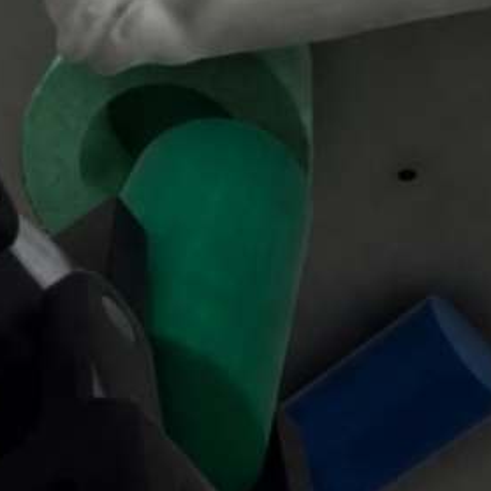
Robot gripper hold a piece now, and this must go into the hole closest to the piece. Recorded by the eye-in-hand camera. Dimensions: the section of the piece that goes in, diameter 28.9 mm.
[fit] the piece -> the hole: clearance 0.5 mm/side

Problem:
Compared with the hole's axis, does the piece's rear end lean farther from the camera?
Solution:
Yes

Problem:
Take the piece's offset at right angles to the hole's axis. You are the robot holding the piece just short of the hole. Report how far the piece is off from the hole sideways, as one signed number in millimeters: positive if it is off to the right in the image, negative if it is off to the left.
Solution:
+10.3 mm

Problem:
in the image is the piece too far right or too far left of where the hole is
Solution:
too far right

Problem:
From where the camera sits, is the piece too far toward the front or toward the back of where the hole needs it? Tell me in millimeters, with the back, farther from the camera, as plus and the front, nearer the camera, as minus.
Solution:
-5.5 mm

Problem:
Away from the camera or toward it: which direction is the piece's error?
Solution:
Toward the camera.

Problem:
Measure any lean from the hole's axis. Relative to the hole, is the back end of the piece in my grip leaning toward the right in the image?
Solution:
No

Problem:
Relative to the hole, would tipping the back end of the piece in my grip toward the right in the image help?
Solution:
Yes
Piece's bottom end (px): (220,202)
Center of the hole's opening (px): (164,165)
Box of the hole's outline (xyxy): [79, 83, 249, 242]
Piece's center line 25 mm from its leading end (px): (193,282)
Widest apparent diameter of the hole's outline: 171 px
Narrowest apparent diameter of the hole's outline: 158 px
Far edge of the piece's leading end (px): (201,279)
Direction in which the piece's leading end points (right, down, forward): [0.16, -0.45, 0.88]
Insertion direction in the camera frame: [0.08, -0.40, 0.91]
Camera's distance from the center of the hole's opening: 21.8 cm
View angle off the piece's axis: 28 degrees
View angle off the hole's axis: 22 degrees
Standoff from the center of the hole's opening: 23.4 mm
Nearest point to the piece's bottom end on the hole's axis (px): (148,218)
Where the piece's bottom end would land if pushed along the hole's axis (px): (229,150)
